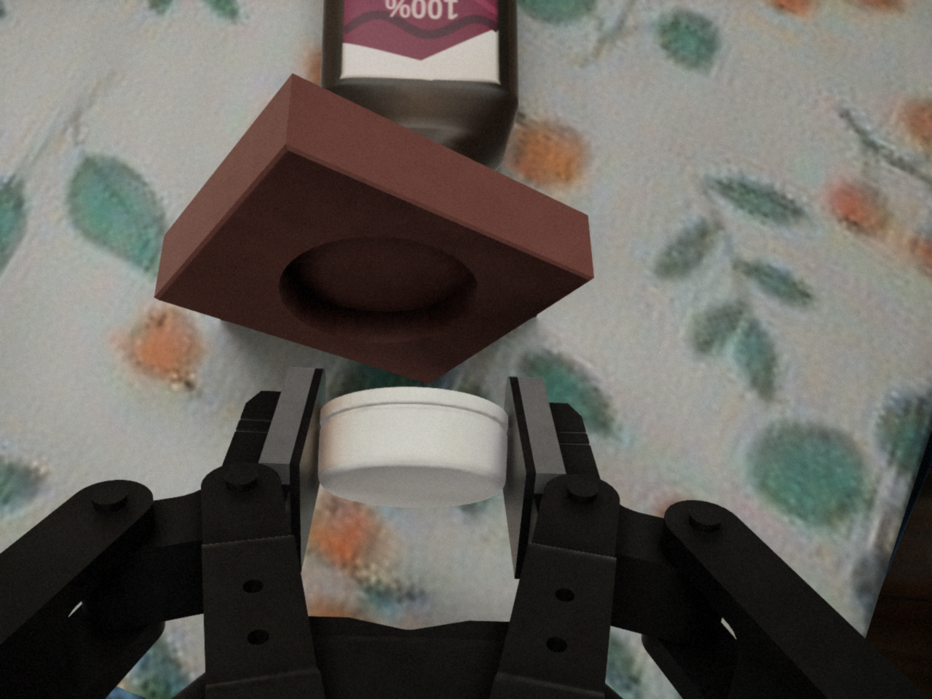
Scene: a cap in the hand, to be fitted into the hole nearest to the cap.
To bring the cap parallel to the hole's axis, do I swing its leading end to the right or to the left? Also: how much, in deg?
Left, 1°
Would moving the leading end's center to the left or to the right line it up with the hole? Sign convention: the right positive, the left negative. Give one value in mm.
-7.7
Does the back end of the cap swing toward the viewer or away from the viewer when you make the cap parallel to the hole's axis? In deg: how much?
Toward, 7°
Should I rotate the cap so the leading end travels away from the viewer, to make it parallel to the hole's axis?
Yes
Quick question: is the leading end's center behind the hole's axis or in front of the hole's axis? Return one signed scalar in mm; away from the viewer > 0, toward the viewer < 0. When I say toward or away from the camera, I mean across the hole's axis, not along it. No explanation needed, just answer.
-3.7
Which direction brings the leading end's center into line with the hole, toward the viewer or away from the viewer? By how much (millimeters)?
Away, 3.7 mm
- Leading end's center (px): (414, 417)
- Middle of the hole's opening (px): (379, 294)
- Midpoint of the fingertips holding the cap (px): (414, 428)
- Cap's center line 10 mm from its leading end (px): (412, 466)
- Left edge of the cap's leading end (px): (318, 414)
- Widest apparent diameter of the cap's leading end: 190 px
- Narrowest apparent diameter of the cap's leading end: 59 px
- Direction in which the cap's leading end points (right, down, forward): [0.01, -0.93, 0.38]
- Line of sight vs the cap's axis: 72°
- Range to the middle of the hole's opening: 20.5 cm
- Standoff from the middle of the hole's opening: 30.9 mm
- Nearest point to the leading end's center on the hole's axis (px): (375, 424)
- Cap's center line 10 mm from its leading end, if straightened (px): (413, 465)
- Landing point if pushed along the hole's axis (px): (415, 286)
